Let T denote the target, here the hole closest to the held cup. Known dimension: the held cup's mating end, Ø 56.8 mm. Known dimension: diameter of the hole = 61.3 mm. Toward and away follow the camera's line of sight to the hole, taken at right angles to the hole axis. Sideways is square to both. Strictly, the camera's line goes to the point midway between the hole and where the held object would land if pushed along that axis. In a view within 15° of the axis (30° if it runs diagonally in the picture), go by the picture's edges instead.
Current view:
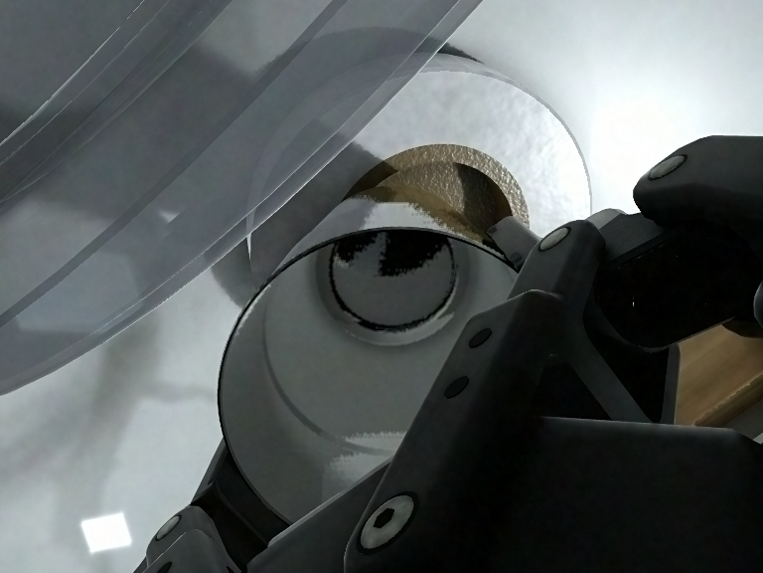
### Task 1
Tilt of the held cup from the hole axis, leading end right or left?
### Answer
right

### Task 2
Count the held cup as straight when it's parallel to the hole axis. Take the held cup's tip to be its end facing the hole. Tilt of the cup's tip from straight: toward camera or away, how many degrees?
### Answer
Away, 16°

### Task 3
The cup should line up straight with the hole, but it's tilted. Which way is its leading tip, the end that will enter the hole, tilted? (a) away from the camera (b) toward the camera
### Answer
a
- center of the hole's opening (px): (429, 248)
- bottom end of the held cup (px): (392, 266)
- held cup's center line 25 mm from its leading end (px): (393, 290)
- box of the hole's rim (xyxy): [341, 161, 513, 325]
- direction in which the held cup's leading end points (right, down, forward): [0.00, -0.30, 0.95]
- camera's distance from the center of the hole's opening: 23.7 cm
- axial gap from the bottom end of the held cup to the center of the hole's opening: 8.9 mm
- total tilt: 17°
